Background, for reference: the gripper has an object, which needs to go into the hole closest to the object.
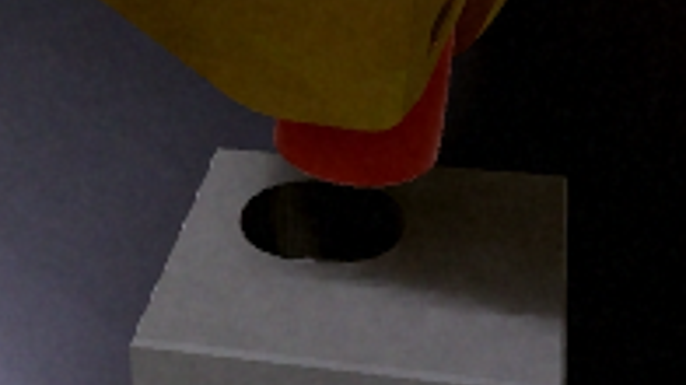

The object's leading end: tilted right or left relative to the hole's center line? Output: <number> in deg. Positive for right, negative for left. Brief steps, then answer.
Leading end at [354, 148]
10 mm back along its center line: [370, 49]
If it were straight, that would be at [362, 49]
The difference has a component of 8.4 px right
At about 10.93 px/mm, that's 8.4 / 10.93 = 0.8 mm
Its tail end leans asin(0.8 / 10) = 5° that way, so its leading end points left
Final answer: -5

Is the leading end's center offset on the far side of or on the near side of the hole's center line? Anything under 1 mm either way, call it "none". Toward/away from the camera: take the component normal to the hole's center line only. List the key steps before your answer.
Leading end at [354, 148], hole at [322, 219]
Gap along the axis ≈ 10.1 mm
Pushed straight in, it lands at [347, 238]
Its miss has a component of 17.5 px to the near side
Scale that way ≈ 4.91 px/mm
Offset = 17.5 / 4.91 = 3.6 mm
Final answer: near side

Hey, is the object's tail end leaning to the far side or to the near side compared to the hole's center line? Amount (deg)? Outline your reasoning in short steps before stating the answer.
If it were straight, the object would be seen about 63° from end-on
It's seen about 63° from end-on
Its tail end leans 63 - 63 = 0°
Final answer: 0°

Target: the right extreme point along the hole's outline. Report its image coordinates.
[408, 223]

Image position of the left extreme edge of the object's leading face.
[271, 139]

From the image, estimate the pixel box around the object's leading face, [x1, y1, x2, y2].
[272, 110, 436, 189]

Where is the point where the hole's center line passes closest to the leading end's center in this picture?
[327, 130]
